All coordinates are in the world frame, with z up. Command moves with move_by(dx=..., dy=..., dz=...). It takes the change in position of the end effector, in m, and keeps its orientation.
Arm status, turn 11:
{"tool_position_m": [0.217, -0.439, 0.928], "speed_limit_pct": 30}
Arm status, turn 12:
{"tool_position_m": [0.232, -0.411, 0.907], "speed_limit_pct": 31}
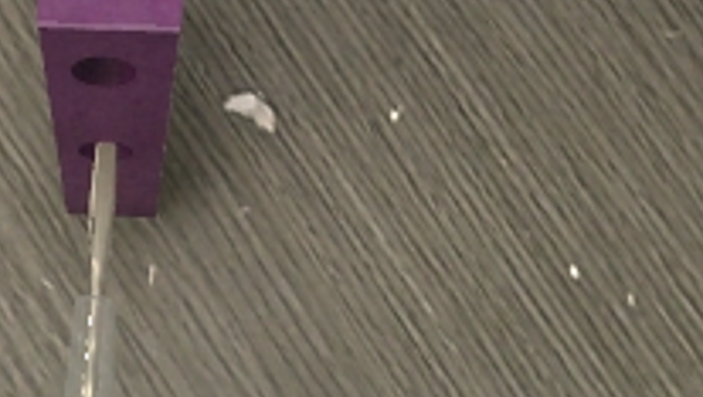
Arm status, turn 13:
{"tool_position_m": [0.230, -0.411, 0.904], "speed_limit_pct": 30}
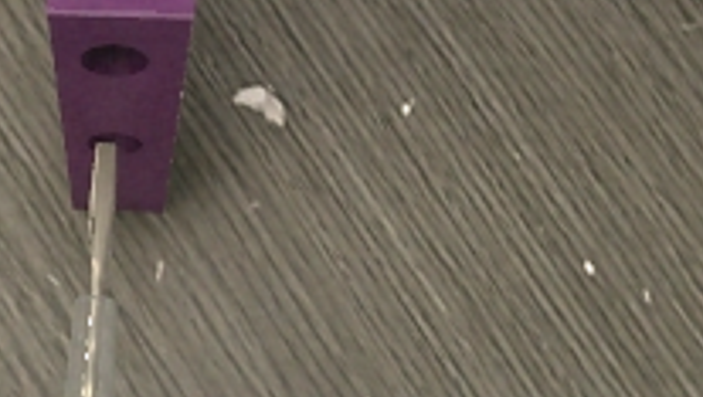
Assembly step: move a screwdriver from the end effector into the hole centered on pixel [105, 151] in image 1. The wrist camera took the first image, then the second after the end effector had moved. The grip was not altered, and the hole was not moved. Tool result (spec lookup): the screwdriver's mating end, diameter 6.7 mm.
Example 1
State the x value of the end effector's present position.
0.230
